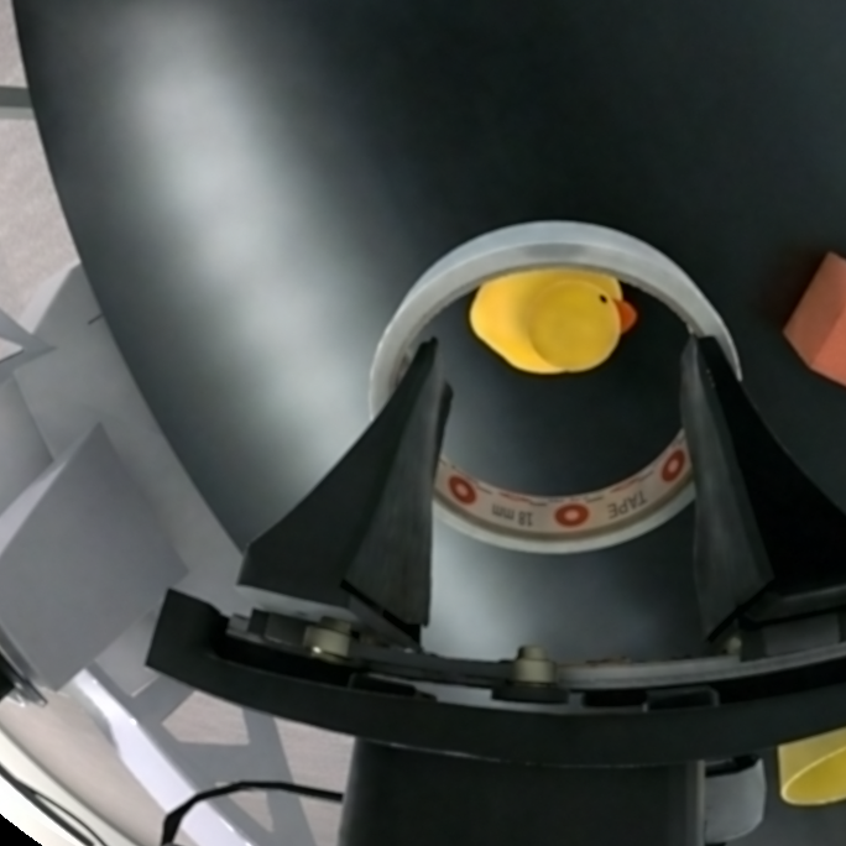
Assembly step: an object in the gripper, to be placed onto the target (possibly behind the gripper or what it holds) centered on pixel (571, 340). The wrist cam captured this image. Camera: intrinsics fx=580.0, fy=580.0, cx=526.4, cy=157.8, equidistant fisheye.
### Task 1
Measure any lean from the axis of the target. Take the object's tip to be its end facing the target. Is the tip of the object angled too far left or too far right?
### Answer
Too far left
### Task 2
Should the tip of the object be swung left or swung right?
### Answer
It should be swung right.
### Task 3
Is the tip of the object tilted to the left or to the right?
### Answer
The tip is tilted to the left.
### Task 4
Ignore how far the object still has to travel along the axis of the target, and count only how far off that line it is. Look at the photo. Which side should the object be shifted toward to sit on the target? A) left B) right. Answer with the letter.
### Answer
B
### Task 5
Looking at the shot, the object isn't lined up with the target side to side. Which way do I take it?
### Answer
Right
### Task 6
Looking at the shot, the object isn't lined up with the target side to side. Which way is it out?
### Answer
Left
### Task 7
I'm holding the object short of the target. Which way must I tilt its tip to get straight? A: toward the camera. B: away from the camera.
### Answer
B
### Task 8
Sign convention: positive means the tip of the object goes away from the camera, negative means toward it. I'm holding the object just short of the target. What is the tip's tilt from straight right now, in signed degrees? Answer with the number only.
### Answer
-3
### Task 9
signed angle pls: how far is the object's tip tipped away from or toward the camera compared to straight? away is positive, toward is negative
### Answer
-3°
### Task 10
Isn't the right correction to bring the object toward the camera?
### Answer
Yes
